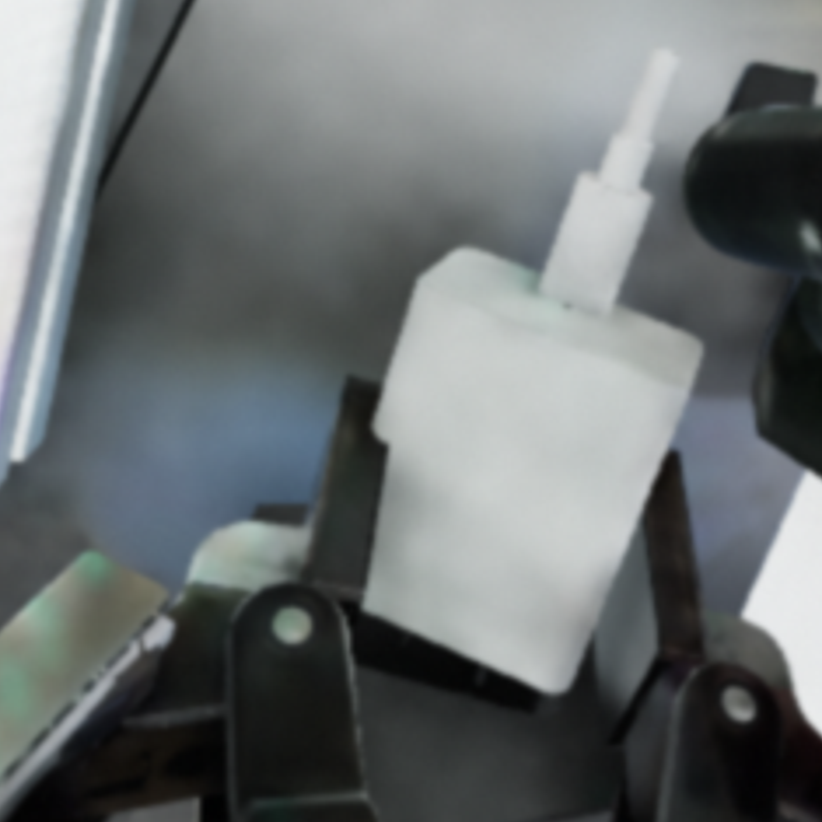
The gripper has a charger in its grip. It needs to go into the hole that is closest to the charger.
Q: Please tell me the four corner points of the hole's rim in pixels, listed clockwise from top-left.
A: (332,557), (564,624), (558,722), (295,647)

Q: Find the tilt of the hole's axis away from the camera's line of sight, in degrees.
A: 52°

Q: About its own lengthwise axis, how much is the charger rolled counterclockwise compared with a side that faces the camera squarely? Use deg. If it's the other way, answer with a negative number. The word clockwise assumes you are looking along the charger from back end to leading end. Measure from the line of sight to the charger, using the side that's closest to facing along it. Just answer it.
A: -6

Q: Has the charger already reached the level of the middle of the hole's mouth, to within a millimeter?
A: Yes

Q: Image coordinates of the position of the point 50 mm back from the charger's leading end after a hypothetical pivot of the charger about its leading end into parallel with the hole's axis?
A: (544,352)

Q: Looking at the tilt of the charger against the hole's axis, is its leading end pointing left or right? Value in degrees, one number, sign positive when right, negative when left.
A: -1

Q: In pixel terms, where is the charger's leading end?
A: (442,655)

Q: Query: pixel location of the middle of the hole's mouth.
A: (439,635)

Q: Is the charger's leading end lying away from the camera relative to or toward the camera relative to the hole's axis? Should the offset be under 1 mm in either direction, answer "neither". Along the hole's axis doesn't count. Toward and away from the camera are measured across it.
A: Toward

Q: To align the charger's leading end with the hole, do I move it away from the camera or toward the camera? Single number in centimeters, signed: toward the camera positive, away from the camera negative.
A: -0.4

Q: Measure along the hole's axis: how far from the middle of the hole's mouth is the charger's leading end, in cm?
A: 0.0 cm

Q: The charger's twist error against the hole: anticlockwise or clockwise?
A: The twist error is clockwise.

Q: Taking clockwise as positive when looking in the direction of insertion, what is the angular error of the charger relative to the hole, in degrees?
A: 11°

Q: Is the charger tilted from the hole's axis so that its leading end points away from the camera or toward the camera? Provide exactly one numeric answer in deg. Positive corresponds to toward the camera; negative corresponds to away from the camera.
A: 1

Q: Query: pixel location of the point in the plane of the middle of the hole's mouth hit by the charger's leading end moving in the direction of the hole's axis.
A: (442,656)

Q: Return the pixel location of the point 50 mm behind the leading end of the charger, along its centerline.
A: (550,352)

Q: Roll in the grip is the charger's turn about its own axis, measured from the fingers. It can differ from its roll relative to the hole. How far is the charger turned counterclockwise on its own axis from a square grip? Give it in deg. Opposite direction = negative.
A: -20
